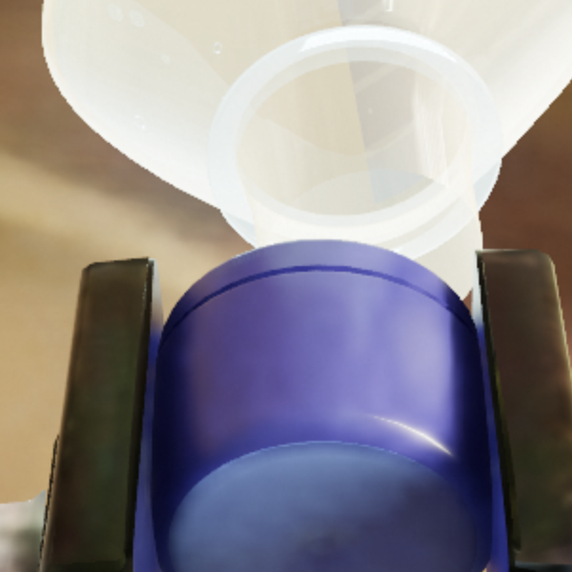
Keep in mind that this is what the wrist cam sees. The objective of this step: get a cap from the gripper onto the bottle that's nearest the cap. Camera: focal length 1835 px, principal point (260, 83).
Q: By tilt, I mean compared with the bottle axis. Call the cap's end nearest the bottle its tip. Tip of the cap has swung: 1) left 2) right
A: 2
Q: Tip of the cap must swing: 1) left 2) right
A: 1
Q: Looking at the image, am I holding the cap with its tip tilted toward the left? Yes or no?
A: No
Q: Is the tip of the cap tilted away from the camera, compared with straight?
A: No
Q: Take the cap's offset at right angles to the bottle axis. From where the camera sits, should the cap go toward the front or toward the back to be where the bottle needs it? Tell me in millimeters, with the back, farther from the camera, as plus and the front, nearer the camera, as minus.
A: +9 mm
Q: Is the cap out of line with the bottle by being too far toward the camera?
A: Yes
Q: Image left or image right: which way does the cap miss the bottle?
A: Image left
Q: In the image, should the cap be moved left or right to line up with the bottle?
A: Right
